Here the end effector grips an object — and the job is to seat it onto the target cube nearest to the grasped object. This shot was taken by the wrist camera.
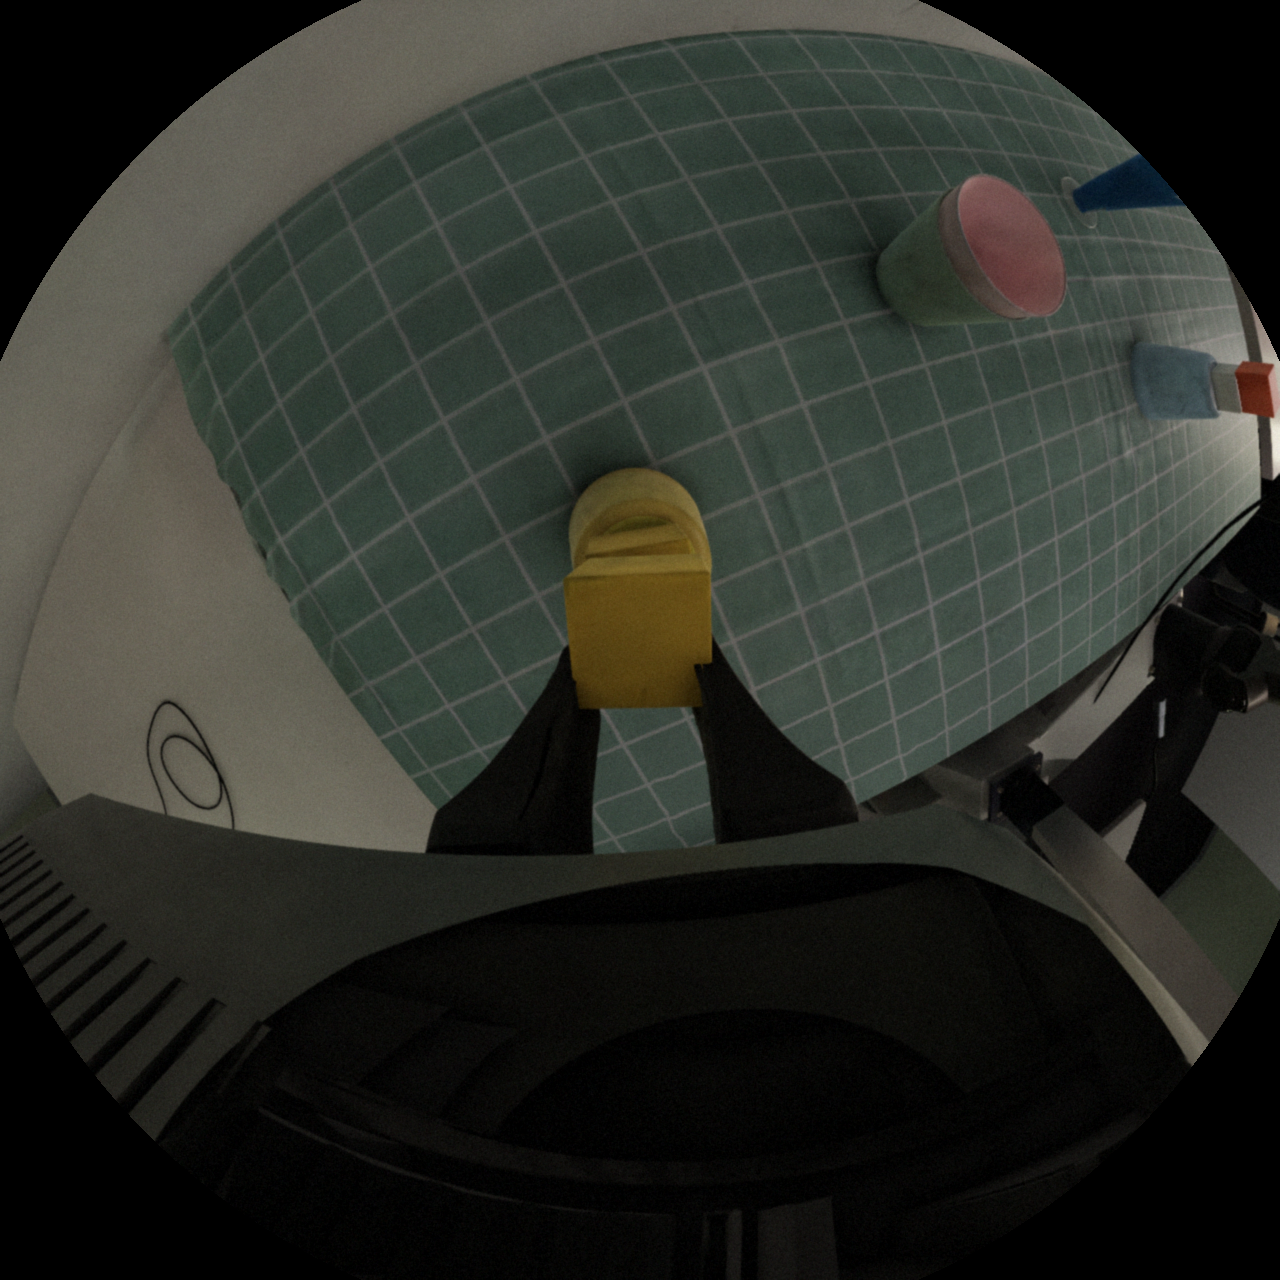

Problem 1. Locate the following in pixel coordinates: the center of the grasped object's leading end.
(646, 610)

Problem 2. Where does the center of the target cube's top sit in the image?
(645, 596)

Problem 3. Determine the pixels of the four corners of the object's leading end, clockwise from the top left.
(587, 558), (701, 553), (703, 660), (595, 663)

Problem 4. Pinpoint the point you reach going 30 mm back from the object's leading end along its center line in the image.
(640, 638)

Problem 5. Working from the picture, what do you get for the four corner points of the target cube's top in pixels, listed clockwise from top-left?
(583, 555), (690, 537), (702, 634), (603, 651)

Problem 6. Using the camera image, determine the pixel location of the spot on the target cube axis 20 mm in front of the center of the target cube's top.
(648, 616)

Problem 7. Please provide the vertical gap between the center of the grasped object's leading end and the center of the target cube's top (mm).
13.2 mm

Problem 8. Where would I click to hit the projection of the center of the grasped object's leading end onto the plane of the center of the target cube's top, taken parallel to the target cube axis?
(644, 597)

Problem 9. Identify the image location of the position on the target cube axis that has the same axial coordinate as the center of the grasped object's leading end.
(647, 608)

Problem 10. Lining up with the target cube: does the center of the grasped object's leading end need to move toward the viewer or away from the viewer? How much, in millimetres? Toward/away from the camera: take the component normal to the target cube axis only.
toward, 0.5 mm

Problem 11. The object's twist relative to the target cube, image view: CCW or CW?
CW

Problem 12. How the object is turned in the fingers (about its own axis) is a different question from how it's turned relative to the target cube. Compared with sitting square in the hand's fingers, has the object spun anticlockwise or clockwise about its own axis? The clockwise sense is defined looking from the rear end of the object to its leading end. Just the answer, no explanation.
clockwise

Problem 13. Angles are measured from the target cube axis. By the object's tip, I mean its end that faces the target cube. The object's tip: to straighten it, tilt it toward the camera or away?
Toward, by 6°.

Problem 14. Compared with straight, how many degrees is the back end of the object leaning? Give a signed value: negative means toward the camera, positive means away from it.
-6°
